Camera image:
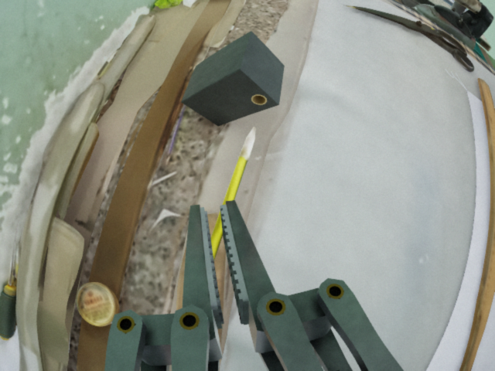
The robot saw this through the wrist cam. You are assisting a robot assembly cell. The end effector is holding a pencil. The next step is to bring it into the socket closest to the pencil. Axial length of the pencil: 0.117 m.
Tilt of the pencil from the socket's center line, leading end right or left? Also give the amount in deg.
right, 7°
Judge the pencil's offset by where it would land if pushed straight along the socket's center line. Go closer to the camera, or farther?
Farther.
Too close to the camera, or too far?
Too close.
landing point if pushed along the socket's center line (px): (260, 95)
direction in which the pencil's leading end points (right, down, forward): [0.30, -0.90, 0.31]
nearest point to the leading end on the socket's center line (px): (252, 131)
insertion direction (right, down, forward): [0.17, -0.94, 0.30]
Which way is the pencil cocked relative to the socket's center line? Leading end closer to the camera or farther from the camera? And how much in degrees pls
farther, 1°
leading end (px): (254, 127)
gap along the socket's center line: 27 mm
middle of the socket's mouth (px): (259, 99)
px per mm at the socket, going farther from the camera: 0.9
